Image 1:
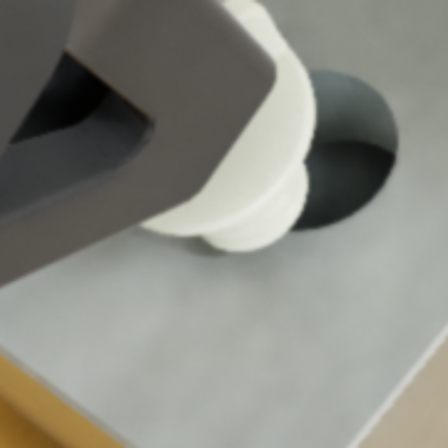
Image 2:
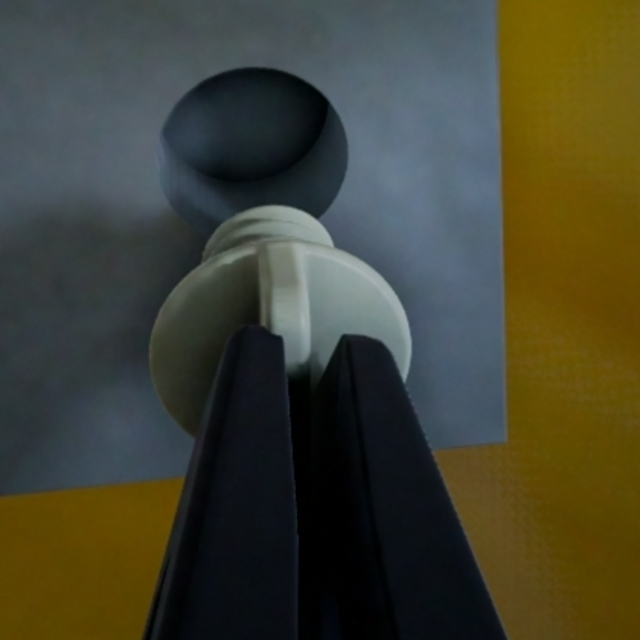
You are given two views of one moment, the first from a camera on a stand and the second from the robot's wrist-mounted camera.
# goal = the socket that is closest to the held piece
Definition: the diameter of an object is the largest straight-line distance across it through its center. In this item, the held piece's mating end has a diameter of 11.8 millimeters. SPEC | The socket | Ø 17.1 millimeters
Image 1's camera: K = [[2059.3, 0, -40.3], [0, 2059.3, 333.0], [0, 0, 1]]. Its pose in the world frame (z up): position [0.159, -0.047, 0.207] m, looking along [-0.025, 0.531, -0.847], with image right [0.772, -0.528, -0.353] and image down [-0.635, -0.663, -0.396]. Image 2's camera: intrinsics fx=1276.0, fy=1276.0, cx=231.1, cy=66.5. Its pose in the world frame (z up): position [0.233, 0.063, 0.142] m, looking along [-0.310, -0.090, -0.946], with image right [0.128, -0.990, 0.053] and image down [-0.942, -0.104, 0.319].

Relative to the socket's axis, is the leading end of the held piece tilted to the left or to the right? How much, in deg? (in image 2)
1° right
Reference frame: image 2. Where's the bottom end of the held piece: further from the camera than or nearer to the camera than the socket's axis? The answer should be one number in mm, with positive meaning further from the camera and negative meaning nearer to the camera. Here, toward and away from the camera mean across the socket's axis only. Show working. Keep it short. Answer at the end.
Image 2: leading end at (269, 254), socket at (252, 158)
Image 1: leading end at (250, 198), socket at (307, 149)
Let g be the gap along the axis, d the offset away from image 2's camera, and s the offset to the right in image 2
s ≈ 0.0 mm
In image 2 it looks 8.6 mm out along the axis: 0.39 g + 0.92 d = 8.6
In image 1 it looks -2.0 mm out along the axis: 0.52 g - 0.49 d - 0.7 s = -2.0
Solving: g = 3.5 mm, d = 7.8 mm
Final answer: 7.8
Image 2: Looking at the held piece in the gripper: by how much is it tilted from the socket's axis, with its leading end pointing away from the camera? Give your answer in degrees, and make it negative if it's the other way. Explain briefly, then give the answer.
If it were straight, the held piece would be seen about 27° from end-on
It's seen about 31° from end-on
Its tail end leans 31 - 27 = 4° further from the camera, so its leading end points nearer to the camera
Final answer: -4
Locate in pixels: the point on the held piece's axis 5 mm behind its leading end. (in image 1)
(235, 175)
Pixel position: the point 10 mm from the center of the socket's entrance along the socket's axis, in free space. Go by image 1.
(283, 97)
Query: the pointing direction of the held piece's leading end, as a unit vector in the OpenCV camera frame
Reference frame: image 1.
[0.41, 0.35, 0.84]
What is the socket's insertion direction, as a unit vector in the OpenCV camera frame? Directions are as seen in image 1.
[0.35, 0.40, 0.85]
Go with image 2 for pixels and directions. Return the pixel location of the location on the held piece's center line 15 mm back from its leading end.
(283, 355)
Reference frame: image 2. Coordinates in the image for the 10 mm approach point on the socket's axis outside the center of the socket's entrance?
(260, 205)
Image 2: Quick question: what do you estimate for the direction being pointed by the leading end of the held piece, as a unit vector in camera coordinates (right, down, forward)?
[-0.05, -0.39, 0.92]
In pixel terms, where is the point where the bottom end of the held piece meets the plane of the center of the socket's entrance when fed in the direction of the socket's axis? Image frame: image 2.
(266, 237)
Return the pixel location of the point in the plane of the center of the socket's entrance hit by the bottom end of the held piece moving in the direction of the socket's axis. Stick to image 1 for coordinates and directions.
(259, 215)
